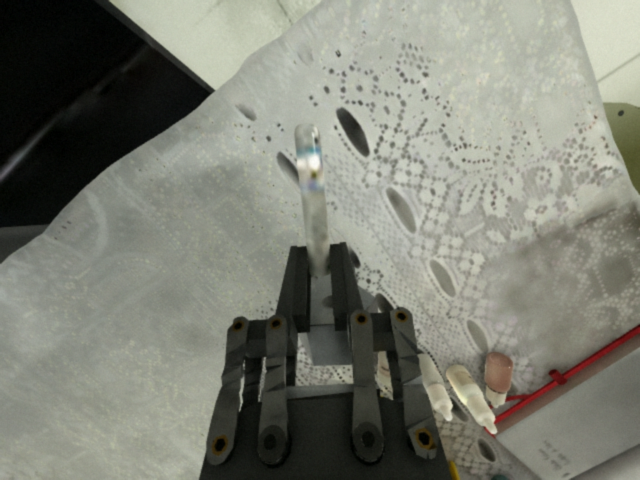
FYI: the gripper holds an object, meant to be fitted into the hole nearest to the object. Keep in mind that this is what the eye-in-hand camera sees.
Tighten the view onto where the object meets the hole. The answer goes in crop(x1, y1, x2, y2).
crop(230, 170, 380, 320)
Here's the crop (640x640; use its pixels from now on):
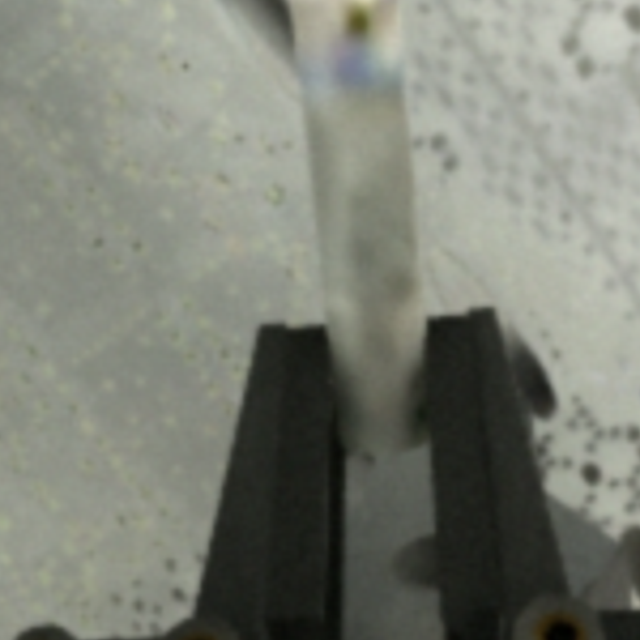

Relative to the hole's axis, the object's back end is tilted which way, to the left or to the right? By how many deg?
right, 4°
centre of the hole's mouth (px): [439, 558]
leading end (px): [387, 431]
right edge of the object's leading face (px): [436, 426]
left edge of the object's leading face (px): [338, 437]
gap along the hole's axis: 24.6 mm
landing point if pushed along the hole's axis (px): [409, 557]
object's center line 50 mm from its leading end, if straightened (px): [335, 145]
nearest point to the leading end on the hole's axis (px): [417, 431]

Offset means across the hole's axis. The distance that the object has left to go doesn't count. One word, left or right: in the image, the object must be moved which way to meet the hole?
right
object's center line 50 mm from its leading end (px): [358, 145]

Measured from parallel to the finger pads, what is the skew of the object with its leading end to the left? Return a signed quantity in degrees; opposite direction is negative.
0
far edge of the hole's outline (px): [434, 534]

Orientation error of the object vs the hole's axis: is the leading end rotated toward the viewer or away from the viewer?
away

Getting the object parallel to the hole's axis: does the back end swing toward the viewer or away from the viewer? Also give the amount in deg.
away, 4°
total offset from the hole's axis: 5.7 mm
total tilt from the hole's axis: 6°
